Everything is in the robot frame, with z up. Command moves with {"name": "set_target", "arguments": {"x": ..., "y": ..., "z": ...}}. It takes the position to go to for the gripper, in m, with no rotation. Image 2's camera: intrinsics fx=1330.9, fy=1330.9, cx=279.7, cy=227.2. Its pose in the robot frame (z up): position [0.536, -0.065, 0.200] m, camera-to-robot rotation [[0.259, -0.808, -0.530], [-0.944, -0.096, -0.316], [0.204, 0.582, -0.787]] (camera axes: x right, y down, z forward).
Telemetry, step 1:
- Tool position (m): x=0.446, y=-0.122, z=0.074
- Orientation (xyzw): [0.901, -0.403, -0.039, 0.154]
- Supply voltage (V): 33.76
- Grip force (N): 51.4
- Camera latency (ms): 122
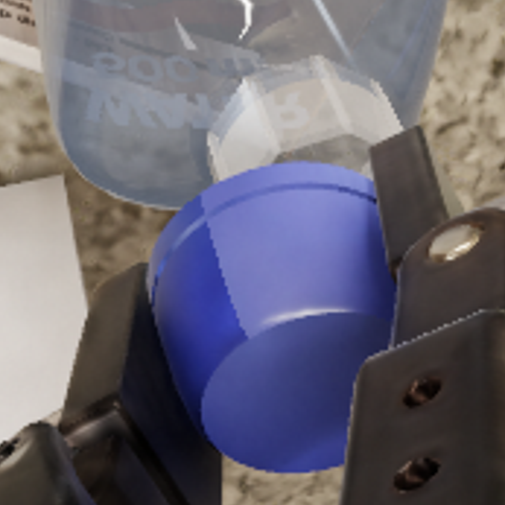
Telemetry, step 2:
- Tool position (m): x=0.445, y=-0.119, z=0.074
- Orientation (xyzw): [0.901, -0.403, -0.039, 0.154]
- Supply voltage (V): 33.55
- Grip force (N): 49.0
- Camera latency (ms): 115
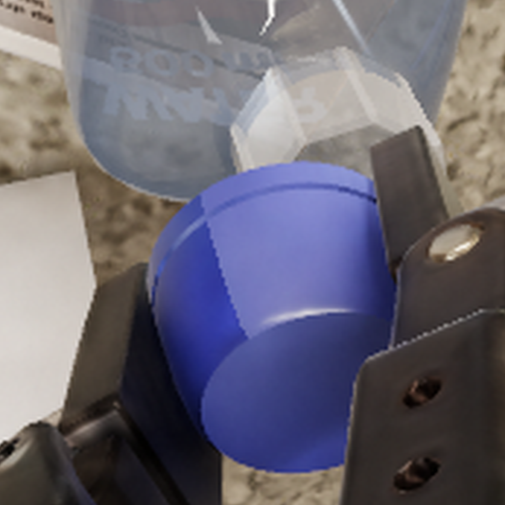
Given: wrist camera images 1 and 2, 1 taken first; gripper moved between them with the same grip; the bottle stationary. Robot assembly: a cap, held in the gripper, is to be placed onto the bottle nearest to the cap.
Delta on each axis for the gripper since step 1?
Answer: x=-0.001, y=0.003, z=0.000
